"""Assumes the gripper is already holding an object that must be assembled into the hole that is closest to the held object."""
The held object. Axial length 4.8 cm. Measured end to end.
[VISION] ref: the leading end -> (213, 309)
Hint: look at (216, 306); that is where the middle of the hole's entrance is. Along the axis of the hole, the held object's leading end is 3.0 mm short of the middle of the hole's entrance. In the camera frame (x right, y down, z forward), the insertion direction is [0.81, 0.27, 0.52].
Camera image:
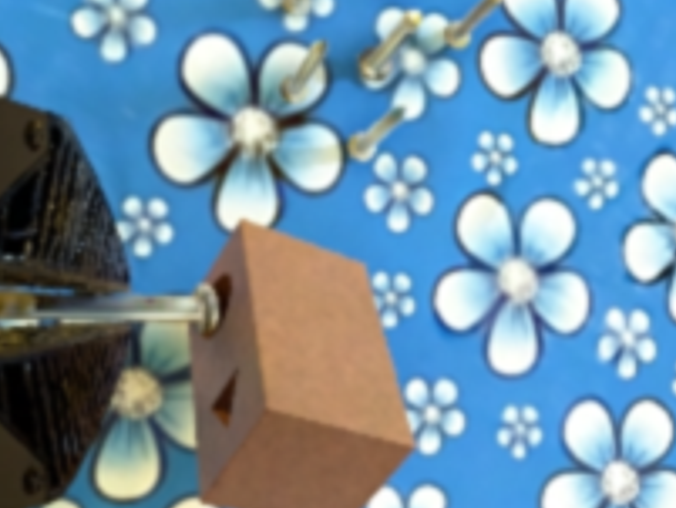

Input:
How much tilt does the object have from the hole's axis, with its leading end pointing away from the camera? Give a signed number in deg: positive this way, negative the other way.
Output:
3.3

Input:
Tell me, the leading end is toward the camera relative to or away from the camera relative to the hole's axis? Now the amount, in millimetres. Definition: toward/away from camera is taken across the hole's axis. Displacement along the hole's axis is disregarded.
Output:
Unclear from this view: somewhere between 14.0 mm toward and 3.0 mm toward. I'd look again from closer, or from another side.

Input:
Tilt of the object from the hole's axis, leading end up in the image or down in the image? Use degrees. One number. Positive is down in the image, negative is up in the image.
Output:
-15.4

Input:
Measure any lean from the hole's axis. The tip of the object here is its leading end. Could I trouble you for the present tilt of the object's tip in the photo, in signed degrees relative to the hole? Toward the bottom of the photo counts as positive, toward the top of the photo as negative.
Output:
-15.4°

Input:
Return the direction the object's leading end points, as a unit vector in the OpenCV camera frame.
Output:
[0.83, 0.00, 0.55]

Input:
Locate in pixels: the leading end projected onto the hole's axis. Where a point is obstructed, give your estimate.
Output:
(204, 302)

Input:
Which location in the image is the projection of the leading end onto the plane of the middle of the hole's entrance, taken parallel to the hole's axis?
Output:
(226, 313)
